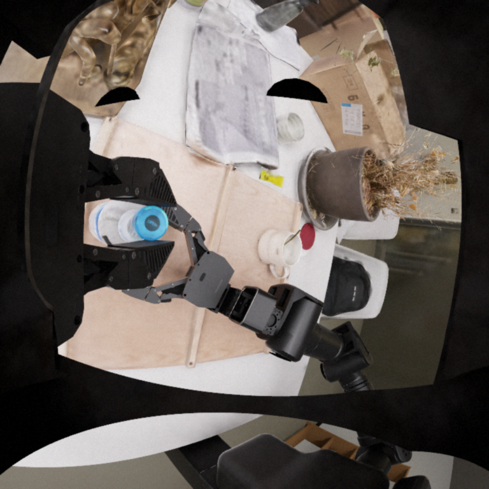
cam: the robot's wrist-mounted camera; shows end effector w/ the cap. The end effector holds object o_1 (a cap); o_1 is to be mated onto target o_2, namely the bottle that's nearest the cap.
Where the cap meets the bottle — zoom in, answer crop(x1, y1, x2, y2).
crop(80, 180, 180, 280)
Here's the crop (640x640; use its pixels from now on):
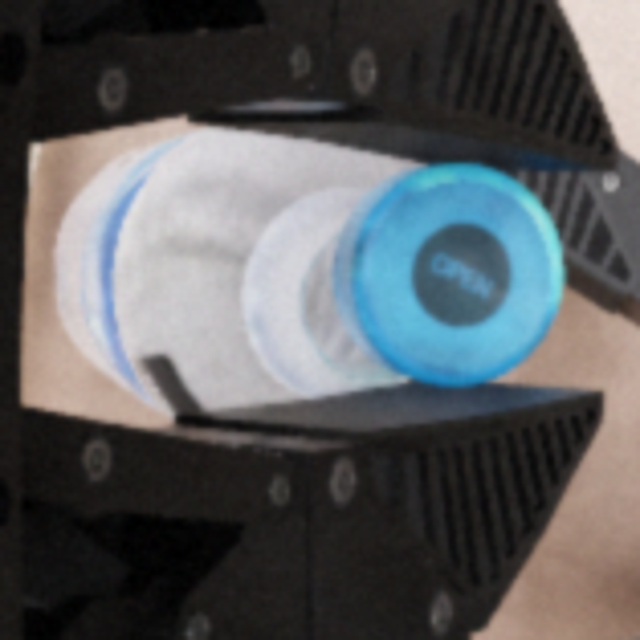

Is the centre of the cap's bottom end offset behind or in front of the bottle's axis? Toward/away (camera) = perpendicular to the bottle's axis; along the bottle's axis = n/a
behind

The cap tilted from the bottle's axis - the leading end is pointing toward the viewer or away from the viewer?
away

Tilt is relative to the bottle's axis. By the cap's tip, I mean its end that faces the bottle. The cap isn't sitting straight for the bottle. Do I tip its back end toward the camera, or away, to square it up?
Away
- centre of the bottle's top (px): (375, 301)
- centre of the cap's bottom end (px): (435, 272)
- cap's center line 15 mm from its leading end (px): (458, 274)
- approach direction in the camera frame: [-0.67, -0.11, 0.73]
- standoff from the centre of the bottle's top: 3.9 mm
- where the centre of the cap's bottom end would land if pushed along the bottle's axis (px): (426, 271)
